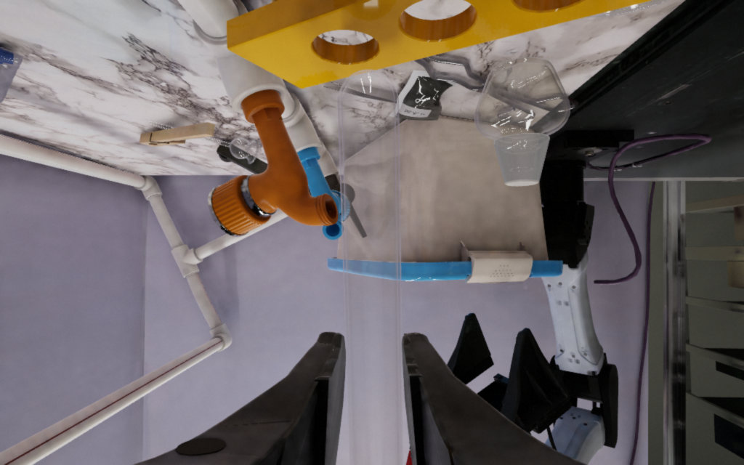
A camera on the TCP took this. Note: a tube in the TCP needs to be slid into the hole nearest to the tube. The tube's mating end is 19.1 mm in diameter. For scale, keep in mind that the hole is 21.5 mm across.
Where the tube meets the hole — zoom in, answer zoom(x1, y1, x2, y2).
zoom(170, 0, 510, 340)
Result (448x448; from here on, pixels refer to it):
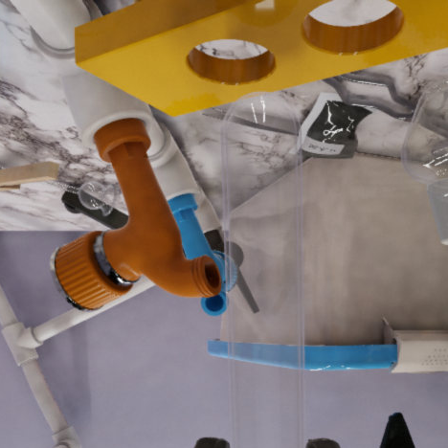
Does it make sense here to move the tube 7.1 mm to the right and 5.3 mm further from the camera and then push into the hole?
Not yet. That move goes the wrong way. Tilt the tube's rear end 11 degrees nearer to the camera, pivoting on its leading end. Shift the tube 7.1 mm to the left and 5.3 mm further from the camera. Then guide it straight in.
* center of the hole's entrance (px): [231, 63]
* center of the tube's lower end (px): [260, 92]
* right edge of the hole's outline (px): [275, 64]
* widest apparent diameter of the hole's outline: 88 px
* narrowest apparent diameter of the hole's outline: 44 px
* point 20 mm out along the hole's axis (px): [231, 142]
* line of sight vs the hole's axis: 63 degrees
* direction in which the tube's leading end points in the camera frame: [-0.02, -0.99, -0.14]
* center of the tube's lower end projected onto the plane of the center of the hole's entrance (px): [260, 53]
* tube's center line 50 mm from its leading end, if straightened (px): [259, 300]
